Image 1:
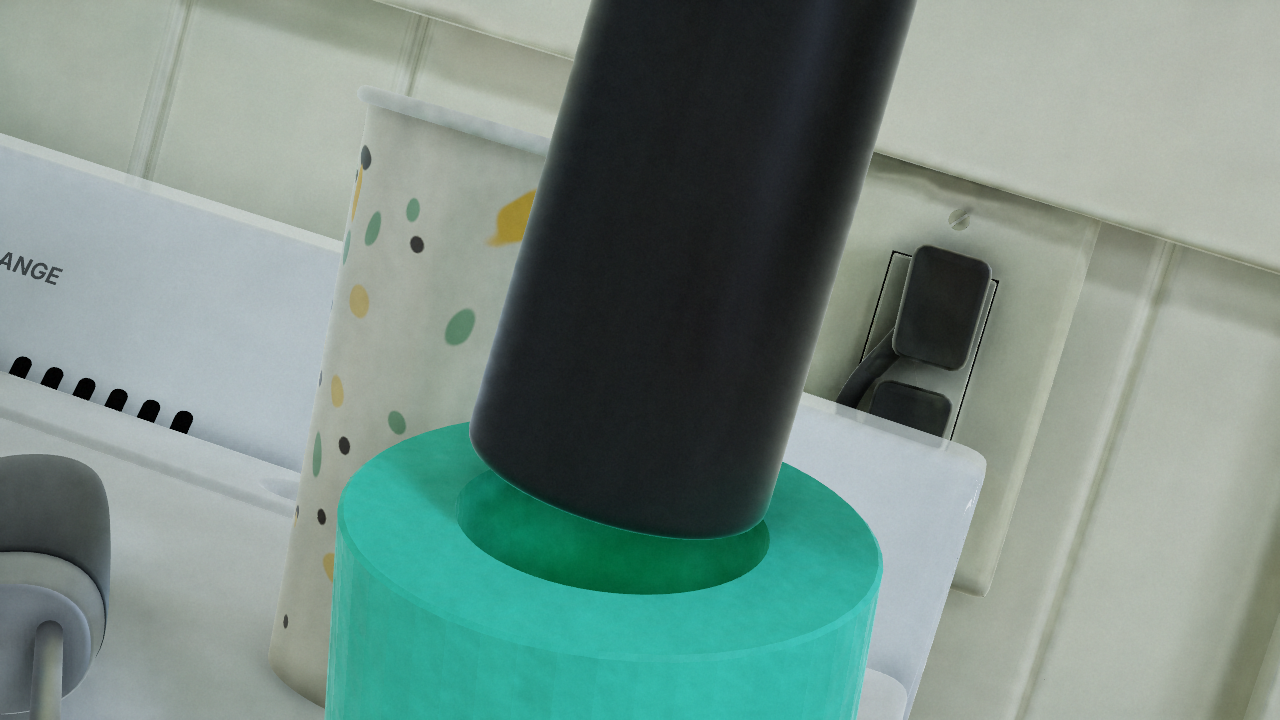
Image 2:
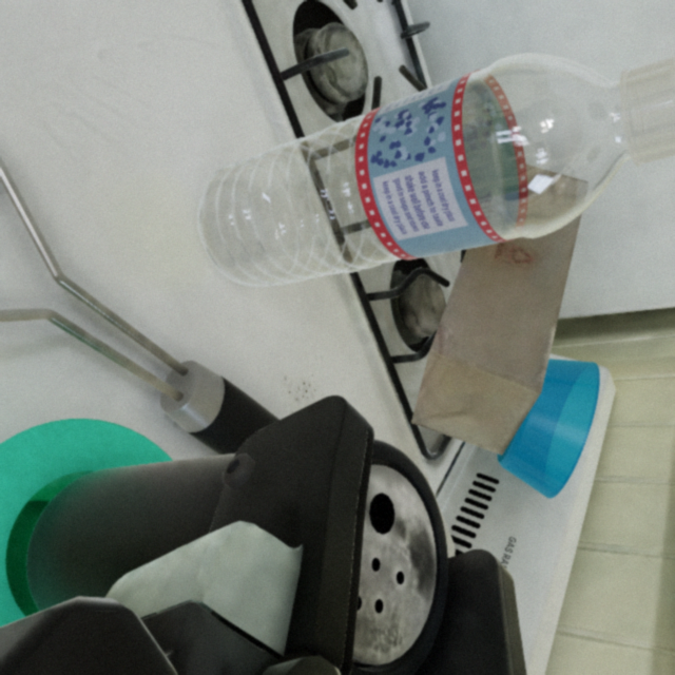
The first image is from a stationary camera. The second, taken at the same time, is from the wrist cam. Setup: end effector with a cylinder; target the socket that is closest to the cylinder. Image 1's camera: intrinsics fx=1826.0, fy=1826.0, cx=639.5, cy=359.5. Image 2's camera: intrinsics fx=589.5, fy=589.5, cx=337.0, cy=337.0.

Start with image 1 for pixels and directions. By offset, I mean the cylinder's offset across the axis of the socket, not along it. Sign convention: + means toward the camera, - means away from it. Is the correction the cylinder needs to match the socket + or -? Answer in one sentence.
The correction is +.
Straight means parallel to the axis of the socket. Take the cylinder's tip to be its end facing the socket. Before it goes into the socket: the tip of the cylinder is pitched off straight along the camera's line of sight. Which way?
Toward the lens
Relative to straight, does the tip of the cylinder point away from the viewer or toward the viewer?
toward
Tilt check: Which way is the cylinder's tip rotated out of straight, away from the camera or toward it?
The tip is rotated 5° toward the camera.
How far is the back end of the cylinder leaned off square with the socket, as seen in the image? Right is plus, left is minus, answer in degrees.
9°
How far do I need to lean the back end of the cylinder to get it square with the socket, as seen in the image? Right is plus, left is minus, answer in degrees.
-9°
